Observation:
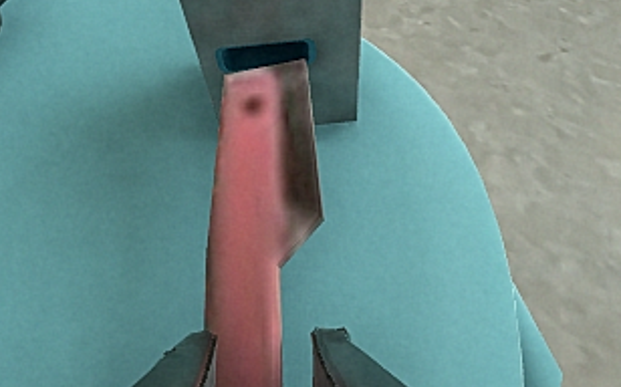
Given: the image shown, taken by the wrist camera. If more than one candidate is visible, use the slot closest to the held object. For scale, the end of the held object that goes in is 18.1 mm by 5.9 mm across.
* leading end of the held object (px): (265, 69)
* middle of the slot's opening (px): (266, 55)
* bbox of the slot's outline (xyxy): [220, 40, 310, 70]

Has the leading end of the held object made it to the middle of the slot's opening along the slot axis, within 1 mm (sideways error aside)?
no
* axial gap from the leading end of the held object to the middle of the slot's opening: 5.3 mm
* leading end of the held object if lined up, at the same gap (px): (266, 74)
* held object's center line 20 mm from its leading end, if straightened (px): (269, 155)
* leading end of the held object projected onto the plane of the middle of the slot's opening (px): (265, 50)

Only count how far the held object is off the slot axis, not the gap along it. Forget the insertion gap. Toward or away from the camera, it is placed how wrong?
Too much toward the camera

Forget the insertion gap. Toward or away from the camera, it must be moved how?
Away from the camera

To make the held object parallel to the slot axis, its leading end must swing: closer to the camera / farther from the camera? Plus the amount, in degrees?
7° farther

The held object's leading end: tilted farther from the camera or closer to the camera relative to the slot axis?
closer

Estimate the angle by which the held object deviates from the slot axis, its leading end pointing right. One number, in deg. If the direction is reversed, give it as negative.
0

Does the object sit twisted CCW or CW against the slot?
It sits twisted 6° CCW.

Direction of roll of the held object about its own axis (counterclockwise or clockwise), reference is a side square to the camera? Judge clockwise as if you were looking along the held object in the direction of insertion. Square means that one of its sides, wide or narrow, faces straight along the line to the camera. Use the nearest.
counterclockwise
